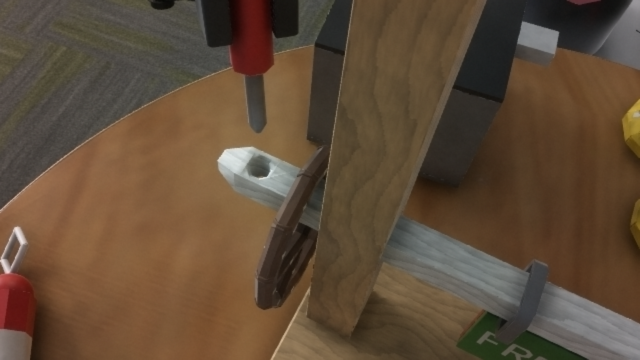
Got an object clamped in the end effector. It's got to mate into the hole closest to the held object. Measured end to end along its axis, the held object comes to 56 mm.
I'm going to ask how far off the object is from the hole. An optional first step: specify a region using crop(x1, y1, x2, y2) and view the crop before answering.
crop(180, 30, 360, 210)
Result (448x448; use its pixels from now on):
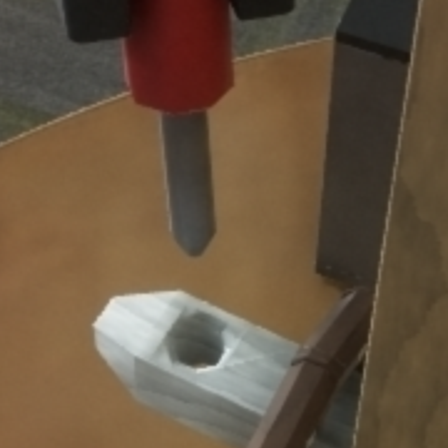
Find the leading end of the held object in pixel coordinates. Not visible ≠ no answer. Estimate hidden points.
(195, 252)
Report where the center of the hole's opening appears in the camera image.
(200, 342)
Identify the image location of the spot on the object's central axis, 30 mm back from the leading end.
(178, 67)
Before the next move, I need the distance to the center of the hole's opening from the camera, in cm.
21.2 cm
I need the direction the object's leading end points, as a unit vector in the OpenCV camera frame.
[0.00, 0.74, 0.68]
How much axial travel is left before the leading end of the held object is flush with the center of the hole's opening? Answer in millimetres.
5.7 mm
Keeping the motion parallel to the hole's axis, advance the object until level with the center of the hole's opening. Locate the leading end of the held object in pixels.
(195, 276)
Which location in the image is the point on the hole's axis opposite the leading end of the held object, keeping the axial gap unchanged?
(199, 320)
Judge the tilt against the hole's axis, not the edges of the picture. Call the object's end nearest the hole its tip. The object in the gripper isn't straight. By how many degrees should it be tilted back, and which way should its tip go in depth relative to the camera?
16.5°, tip away from the camera
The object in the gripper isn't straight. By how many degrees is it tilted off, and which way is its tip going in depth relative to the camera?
16.5°, tip toward the camera
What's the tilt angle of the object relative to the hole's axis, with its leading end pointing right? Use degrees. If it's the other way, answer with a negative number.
+2.6
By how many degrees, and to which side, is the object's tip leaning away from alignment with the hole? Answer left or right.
2.6 degrees, right
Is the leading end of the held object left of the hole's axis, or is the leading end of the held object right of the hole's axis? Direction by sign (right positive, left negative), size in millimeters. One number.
-0.3
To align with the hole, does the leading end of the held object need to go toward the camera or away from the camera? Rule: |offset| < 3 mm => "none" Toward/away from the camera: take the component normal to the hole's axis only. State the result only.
toward
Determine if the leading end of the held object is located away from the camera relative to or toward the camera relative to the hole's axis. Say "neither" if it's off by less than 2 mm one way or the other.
away
